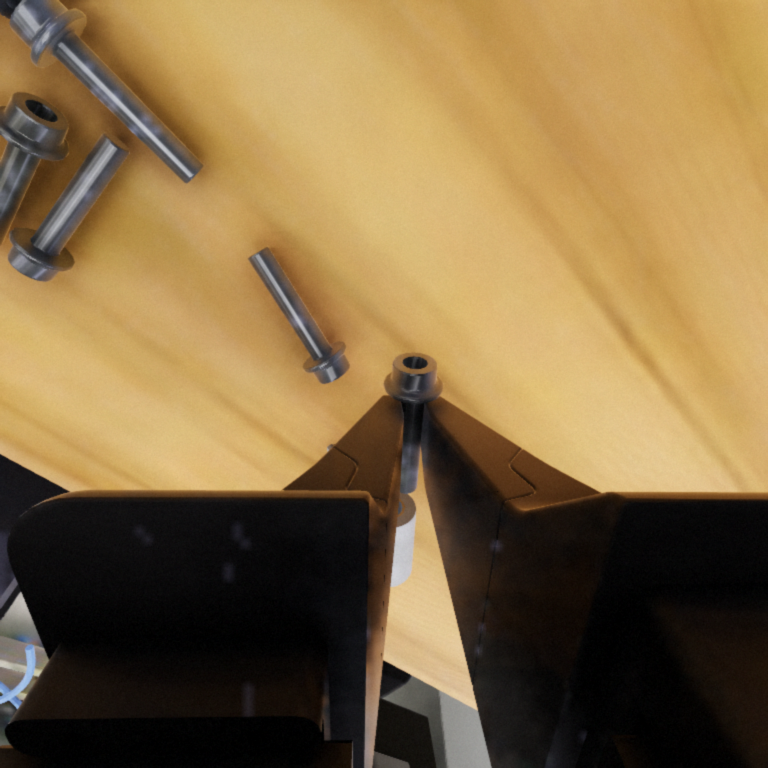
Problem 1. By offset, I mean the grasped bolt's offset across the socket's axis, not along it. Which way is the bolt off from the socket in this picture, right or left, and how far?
Right, 4 mm
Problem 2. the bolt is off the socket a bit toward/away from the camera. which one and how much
toward, 2 mm
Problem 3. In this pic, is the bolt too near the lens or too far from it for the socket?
Too near
